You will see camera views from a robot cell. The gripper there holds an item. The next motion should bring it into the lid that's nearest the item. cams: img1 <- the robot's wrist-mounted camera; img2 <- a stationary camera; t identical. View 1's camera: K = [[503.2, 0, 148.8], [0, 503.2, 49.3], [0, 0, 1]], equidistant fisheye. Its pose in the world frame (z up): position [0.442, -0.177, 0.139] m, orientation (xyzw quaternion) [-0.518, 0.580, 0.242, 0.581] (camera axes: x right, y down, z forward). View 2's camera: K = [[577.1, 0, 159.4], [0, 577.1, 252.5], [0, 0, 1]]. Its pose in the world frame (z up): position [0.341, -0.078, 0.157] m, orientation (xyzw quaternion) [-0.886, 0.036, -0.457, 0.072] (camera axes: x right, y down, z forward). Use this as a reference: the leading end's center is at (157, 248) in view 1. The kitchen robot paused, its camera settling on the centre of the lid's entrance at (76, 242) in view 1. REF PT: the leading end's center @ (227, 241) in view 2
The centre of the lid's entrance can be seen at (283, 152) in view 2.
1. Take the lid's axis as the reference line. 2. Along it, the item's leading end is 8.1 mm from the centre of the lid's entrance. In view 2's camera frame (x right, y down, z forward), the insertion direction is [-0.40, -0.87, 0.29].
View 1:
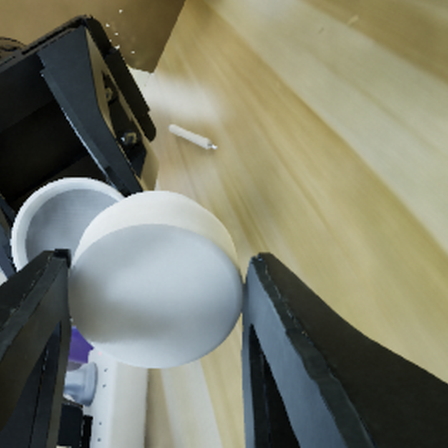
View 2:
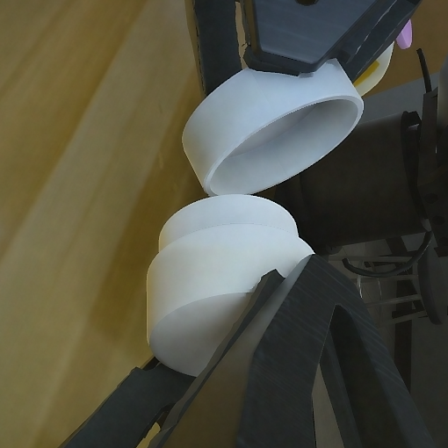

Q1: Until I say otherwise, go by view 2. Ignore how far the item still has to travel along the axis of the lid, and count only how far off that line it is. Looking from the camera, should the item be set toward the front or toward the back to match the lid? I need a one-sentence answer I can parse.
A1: It should be set toward the front.
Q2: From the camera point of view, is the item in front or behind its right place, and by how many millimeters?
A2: Behind, 9.5 mm
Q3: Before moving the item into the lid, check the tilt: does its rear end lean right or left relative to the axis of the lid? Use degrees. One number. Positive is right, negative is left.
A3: -14
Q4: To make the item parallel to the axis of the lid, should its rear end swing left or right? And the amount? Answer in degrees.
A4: 14° right
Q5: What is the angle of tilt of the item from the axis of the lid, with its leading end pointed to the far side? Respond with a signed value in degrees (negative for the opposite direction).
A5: 26
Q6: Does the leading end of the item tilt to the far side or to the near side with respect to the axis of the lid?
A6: Far side
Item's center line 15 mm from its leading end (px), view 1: (155, 280)
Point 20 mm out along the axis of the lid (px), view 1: (60, 235)
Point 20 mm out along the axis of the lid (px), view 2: (333, 242)
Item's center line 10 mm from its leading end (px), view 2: (231, 280)
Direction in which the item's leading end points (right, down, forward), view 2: [-0.02, -0.80, 0.61]
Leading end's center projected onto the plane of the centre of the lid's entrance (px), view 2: (211, 208)
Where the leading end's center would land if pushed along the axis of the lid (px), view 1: (158, 250)
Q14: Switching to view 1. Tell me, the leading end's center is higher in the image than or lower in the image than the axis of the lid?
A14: Lower
